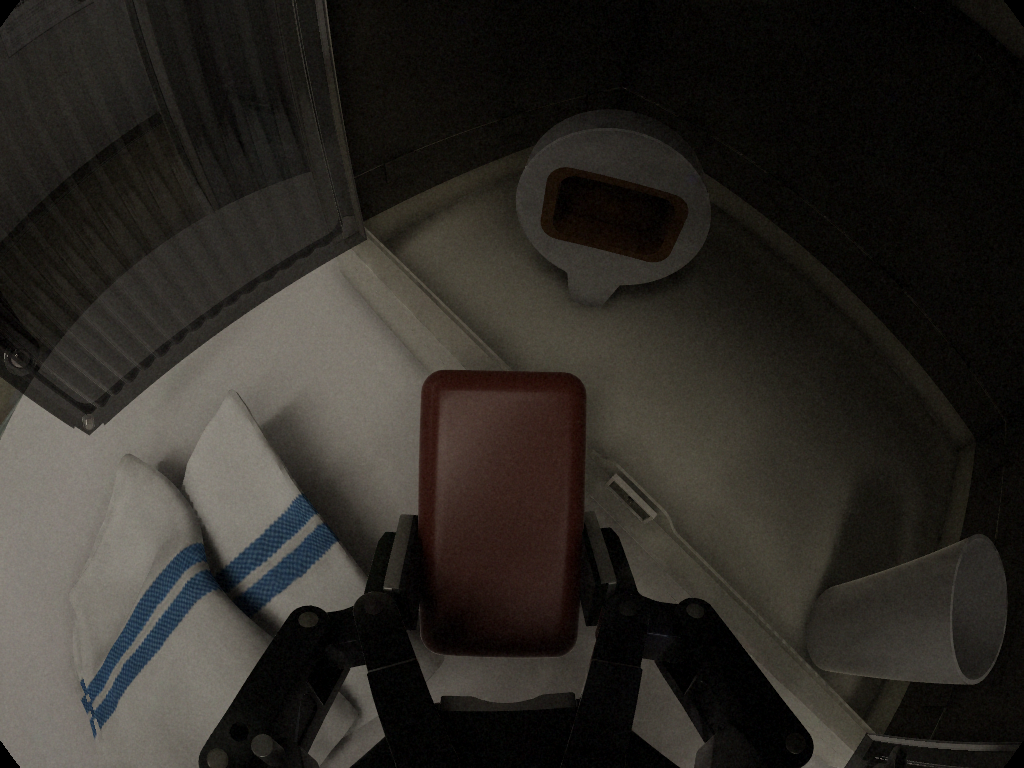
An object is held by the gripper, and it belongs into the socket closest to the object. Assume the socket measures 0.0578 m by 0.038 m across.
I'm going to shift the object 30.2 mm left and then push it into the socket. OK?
Not yet. That move goes the wrong way. Swing the object's back end 12° left and 23° towards the camera, pivoting on its leading end. Move the object 30.2 mm right. Then guide it straight in.
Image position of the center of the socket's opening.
[612, 217]
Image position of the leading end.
[504, 374]
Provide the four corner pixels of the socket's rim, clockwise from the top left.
[560, 172], [679, 203], [656, 258], [550, 232]
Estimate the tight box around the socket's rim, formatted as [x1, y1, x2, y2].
[550, 172, 679, 258]
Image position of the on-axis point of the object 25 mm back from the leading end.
[502, 446]
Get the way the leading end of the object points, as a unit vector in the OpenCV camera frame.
[0.02, -0.99, 0.12]
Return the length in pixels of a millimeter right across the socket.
2.0
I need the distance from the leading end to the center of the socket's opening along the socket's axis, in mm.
101.1
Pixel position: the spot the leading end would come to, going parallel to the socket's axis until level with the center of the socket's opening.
[552, 205]
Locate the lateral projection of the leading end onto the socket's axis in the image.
[588, 393]
